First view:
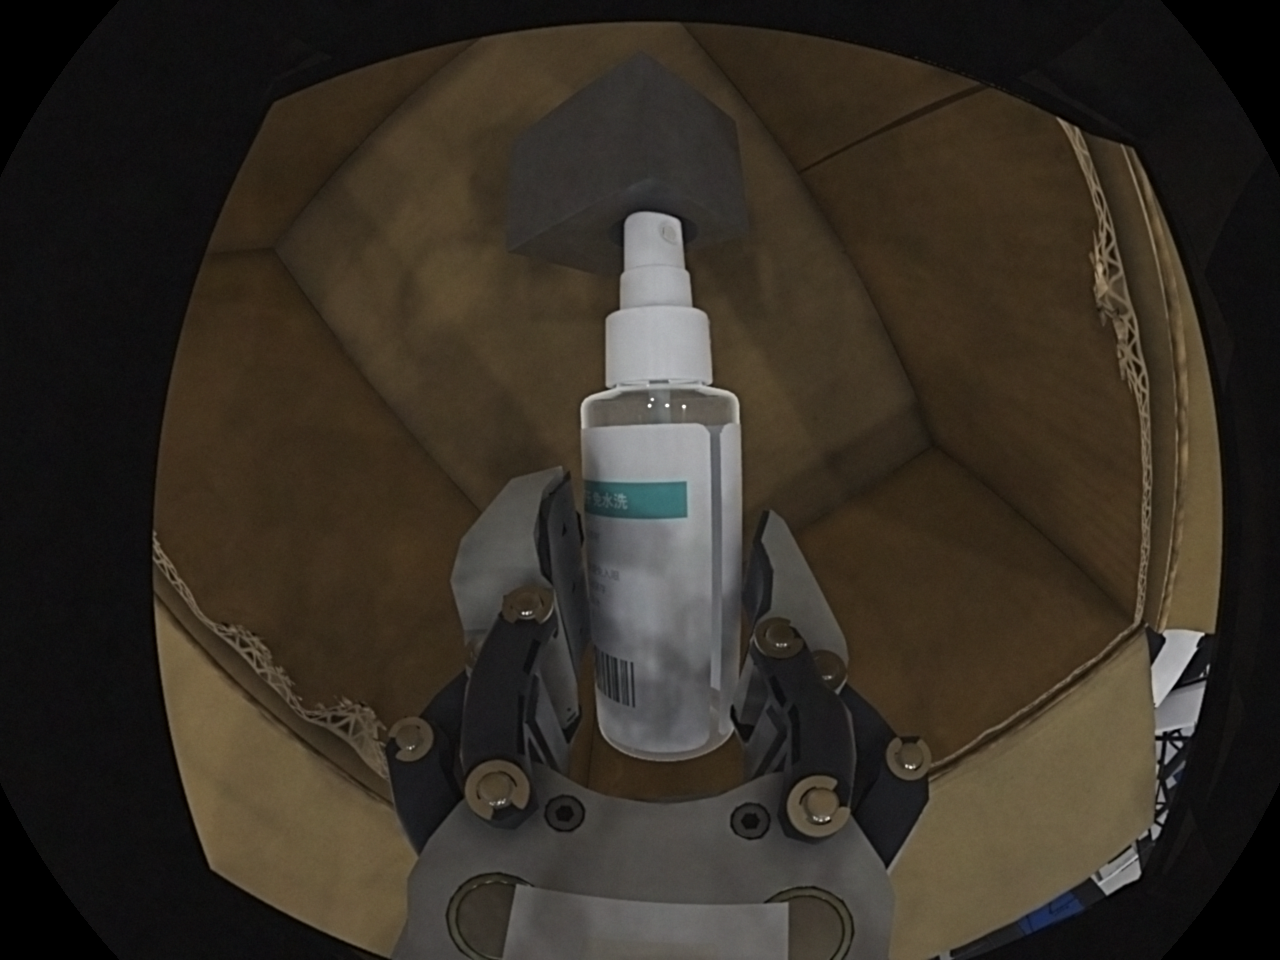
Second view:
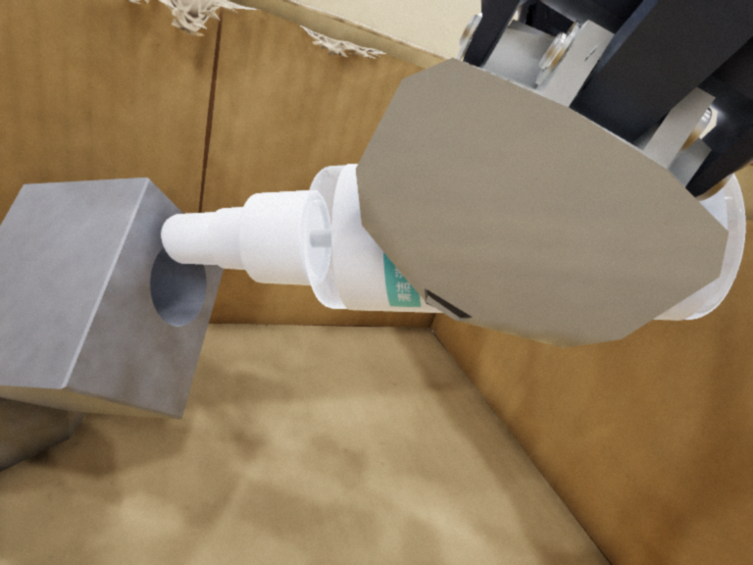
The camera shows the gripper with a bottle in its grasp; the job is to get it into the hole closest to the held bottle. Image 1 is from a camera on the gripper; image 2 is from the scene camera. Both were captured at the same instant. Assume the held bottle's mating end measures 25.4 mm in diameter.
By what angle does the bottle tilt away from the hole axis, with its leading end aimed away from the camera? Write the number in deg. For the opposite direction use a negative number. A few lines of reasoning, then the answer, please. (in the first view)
If it were straight, the bottle would be seen about 64° from end-on
It's seen about 65° from end-on
Its back end leans 65 - 64 = 1° away from the camera, so its leading end points toward the camera
Answer: -1
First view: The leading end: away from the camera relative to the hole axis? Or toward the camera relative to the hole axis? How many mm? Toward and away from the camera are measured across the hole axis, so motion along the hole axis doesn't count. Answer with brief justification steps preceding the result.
The first view: leading end at (652, 220), hole at (653, 233)
The second view: leading end at (177, 238), hole at (181, 283)
Let g be the gap along the axis, d the offset away from the first view's camera, and s the offset to the right in the first view
s ≈ 0.0 mm
In the first view it looks -3.5 mm out along the axis: 0.91 g + 0.42 d = -3.5
In the second view it looks -13.6 mm across the axis (down is positive): 0.91 d - 0.41 s = -13.6
Solving: g = 3.1 mm, d = -14.9 mm
Answer: Toward, 14.9 mm
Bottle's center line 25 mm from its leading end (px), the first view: (656, 309)
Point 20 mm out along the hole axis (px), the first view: (655, 296)
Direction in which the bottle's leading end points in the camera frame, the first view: [-0.03, -1.00, -0.09]
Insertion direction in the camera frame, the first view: [-0.03, -1.00, -0.07]
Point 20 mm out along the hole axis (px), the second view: (238, 283)
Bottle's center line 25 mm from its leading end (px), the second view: (253, 238)
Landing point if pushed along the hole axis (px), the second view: (168, 239)
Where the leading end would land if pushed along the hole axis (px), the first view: (652, 211)
